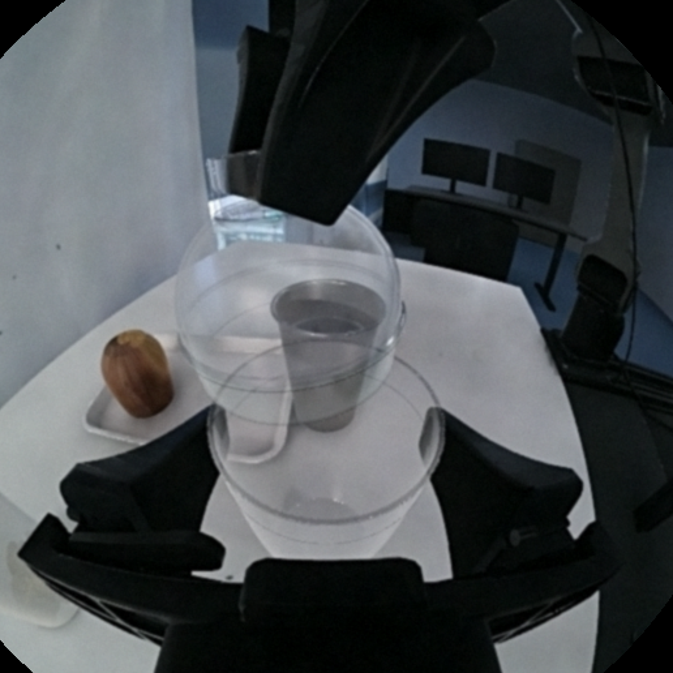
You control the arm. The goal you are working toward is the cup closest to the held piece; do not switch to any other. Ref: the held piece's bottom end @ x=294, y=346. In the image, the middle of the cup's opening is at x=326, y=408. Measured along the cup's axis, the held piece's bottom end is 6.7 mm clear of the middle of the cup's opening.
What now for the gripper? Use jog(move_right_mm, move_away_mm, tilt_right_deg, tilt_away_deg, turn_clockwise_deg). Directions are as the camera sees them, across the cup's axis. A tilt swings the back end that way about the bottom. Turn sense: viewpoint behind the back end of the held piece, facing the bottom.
jog(11.8, -28.6, 4, 1, 0)
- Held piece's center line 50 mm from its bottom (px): x=279, y=226
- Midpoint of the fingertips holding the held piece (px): x=265, y=198
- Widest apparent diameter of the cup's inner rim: 228 px
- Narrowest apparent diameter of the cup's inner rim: 178 px
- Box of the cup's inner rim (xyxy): [211, 341, 440, 519]
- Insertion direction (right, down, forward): [0.00, 0.79, 0.61]
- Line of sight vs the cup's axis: 41°
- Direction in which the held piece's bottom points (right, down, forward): [0.06, 0.78, 0.62]
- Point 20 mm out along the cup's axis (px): x=328, y=366
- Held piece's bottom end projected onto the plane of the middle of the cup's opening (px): x=295, y=358
